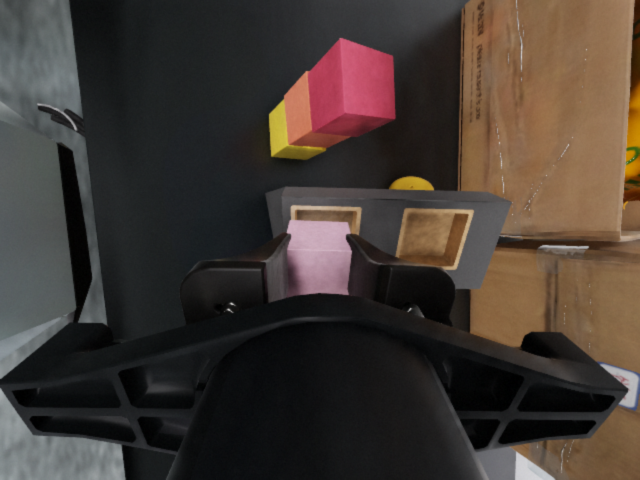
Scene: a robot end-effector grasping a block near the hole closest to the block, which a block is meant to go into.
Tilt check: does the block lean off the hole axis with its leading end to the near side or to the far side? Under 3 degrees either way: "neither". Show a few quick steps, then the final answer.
If it were straight, the block would be seen about 27° from end-on
It's seen about 31° from end-on
Its back end leans 31 - 27 = 4° to the far side, so its leading end points to the near side
Answer: near side

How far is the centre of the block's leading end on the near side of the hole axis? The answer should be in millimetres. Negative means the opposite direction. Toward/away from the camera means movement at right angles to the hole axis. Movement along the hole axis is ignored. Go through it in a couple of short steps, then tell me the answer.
Leading end at [317, 245], hole at [324, 238]
Gap along the axis ≈ 7.3 mm
Pushed straight in, it lands at [317, 240]
Its miss has a component of 2.0 px to the far side
Scale that way ≈ 1.39 px/mm
Offset = 2.0 / 1.39 = 1.4 mm
Answer: -1.4

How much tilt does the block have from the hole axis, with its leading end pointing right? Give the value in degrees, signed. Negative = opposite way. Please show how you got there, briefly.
Leading end at [317, 245]
30 mm back along its center line: [317, 275]
If it were straight, that would be at [317, 271]
The difference has a component of 0.2 px right
At about 1.93 px/mm, that's 0.2 / 1.93 = 0.1 mm
Its back end leans asin(0.1 / 30) = 0° that way
Answer: 0
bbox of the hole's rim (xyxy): [294, 209, 357, 264]
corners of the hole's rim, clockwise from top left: [294, 209], [357, 210], [352, 264], [295, 263]
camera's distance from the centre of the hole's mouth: 16.3 cm
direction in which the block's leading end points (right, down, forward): [-0.01, -0.50, 0.87]
